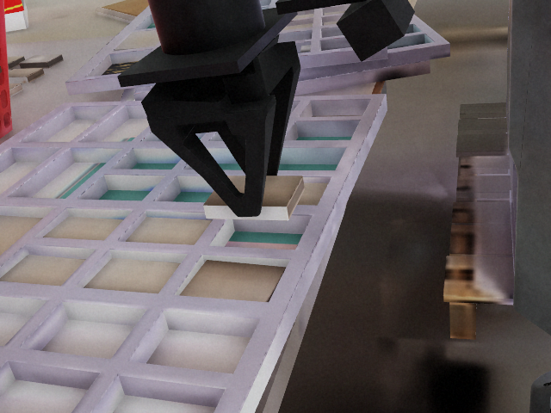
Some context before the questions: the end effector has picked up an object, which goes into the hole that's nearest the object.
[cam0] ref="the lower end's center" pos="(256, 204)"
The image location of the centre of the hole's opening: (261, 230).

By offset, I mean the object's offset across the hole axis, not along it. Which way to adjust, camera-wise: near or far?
Far.

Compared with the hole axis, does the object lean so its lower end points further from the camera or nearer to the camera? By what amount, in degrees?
further, 1°

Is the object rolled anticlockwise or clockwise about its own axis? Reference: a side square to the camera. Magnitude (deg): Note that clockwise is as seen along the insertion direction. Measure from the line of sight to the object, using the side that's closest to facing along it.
clockwise, 24°

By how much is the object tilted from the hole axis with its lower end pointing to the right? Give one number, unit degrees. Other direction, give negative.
1

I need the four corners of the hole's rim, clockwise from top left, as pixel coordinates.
(231, 213), (312, 215), (295, 250), (207, 245)

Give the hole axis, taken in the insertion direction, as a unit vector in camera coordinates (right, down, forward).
[0.14, 0.87, 0.47]

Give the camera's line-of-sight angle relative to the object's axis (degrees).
61°

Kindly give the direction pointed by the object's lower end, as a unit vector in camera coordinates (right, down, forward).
[0.15, 0.86, 0.48]

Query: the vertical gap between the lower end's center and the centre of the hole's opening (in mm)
20.1 mm

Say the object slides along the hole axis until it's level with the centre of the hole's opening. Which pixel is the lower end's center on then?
(261, 232)

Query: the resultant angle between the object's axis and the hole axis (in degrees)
1°
